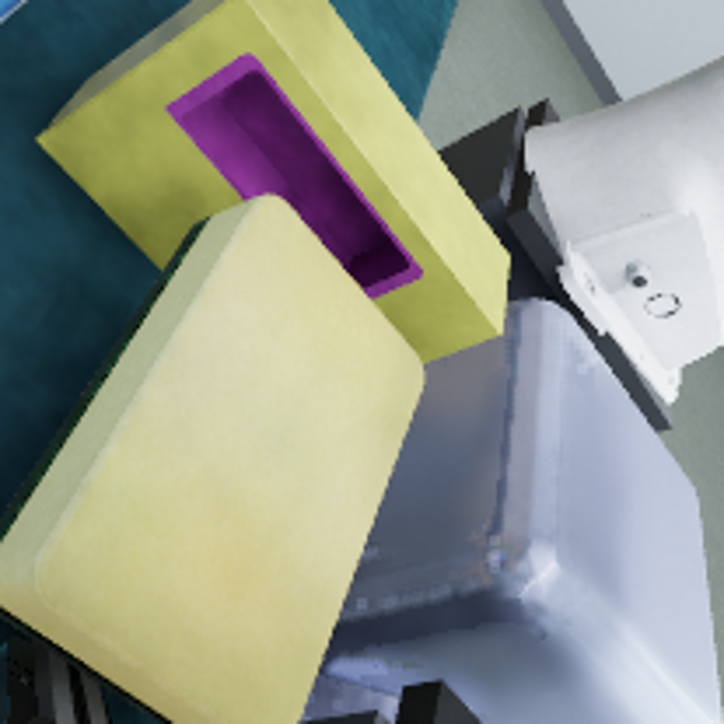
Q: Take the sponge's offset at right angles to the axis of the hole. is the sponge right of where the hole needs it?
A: yes
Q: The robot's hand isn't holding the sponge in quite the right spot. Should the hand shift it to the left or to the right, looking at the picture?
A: It should shift it to the left.
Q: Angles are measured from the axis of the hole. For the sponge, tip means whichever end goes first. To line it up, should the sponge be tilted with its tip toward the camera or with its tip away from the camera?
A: Tilt it 10.9° with its tip away from the camera.
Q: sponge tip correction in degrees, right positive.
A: -5.8
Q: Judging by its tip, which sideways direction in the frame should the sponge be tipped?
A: Left
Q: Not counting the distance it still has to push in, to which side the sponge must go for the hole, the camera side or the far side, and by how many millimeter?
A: To the camera side, 6.0 mm.
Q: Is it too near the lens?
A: No
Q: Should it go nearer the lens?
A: Yes
